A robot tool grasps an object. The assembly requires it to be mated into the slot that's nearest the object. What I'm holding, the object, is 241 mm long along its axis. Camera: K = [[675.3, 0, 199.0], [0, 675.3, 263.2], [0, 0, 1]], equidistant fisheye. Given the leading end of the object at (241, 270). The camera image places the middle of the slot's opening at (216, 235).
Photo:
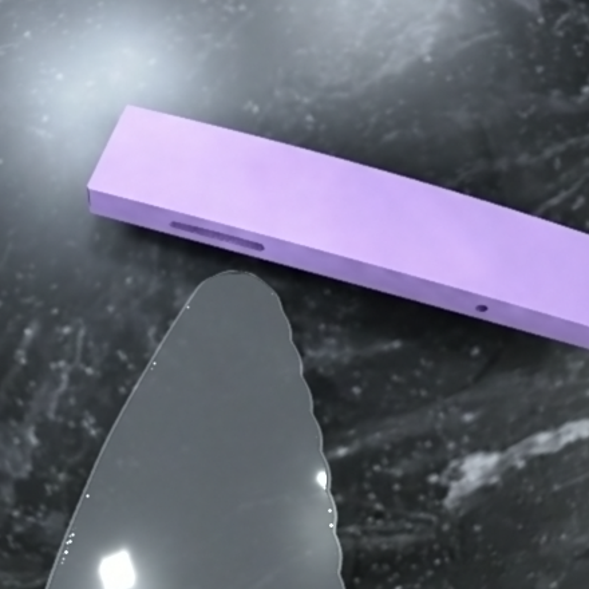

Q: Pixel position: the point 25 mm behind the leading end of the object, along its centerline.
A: (229, 364)
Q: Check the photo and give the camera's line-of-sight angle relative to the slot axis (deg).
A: 55
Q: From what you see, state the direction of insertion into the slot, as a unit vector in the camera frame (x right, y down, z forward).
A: [0.27, -0.80, 0.53]
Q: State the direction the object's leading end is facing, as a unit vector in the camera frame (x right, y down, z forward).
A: [0.13, -0.83, 0.55]
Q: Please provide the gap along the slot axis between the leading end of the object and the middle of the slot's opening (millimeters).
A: 6.0
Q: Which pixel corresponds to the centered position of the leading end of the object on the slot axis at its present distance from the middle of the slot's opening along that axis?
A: (210, 255)
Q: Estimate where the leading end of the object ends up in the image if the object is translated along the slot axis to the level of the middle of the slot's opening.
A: (247, 250)
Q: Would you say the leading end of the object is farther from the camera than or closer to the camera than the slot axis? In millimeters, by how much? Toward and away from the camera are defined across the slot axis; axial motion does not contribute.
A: 2.3 mm farther
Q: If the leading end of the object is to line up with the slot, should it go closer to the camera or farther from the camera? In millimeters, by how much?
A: 2.3 mm closer
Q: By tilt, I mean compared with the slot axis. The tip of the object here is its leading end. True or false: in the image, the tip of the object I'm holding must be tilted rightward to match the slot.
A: True
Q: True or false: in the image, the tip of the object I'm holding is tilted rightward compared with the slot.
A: False
